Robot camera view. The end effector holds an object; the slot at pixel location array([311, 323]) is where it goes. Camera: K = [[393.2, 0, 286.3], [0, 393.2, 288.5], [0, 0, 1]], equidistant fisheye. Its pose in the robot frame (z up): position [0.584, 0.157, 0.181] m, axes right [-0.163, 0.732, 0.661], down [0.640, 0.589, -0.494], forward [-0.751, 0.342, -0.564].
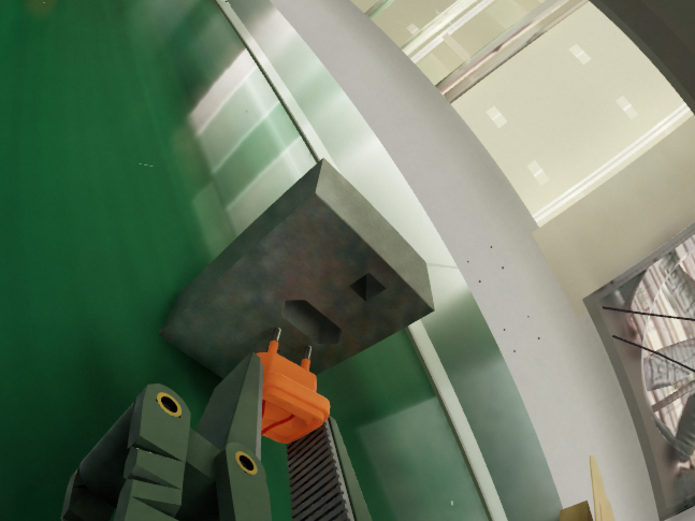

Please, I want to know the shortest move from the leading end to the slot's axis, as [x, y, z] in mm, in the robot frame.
[0.0, -0.3, 12.5]
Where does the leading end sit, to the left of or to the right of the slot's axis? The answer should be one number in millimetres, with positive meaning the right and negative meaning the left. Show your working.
Leading end at (293, 338), slot at (311, 323)
Gap along the axis ≈ 2.1 mm
Pushed straight in, it lands at (293, 335)
Its miss has a component of 15.5 px to the left
Scale that way ≈ 2.15 px/mm
Offset = 15.5 / 2.15 = 7.2 mm
Answer: -7.2
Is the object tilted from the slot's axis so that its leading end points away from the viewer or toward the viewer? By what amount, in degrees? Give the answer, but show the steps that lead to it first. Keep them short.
If it were straight, the object would be seen about 48° from end-on
It's seen about 47° from end-on
Its rear end leans 48 - 47 = 1° toward the viewer, so its leading end points away from the viewer
Answer: 1 degree away
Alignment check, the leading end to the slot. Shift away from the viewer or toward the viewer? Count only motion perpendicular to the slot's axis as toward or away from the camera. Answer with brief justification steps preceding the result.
Leading end at (293, 338), slot at (311, 323)
Gap along the axis ≈ 2.1 mm
Pushed straight in, it lands at (293, 335)
Its miss has a component of 15.1 px away from the viewer
Scale that way ≈ 1.48 px/mm
Offset = 15.1 / 1.48 = 10.2 mm
Answer: Toward
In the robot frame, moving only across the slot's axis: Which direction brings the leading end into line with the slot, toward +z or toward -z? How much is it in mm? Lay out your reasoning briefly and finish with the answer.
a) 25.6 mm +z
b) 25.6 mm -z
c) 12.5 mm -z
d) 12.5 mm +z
Move to the right ≈ 7.2 mm, along [0.00, 0.81, 0.59]
Move away from the viewer ≈ -10.2 mm, along [0.00, 0.59, -0.81]
z: 7.2 × 0.59 + -10.2 × -0.81 = 12.5 mm
Answer: d
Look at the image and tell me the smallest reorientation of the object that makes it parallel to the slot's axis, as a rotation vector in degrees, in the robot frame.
[0, 2, 0]
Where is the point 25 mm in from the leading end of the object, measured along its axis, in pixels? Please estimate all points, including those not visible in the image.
(285, 380)
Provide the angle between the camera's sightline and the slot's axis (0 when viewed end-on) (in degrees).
45
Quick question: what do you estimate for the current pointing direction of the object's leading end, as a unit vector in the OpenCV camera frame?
[0.15, -0.62, 0.77]
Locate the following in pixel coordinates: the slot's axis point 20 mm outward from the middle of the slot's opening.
(306, 356)
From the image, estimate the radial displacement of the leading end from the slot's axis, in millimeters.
12.5
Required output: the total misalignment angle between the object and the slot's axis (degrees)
2
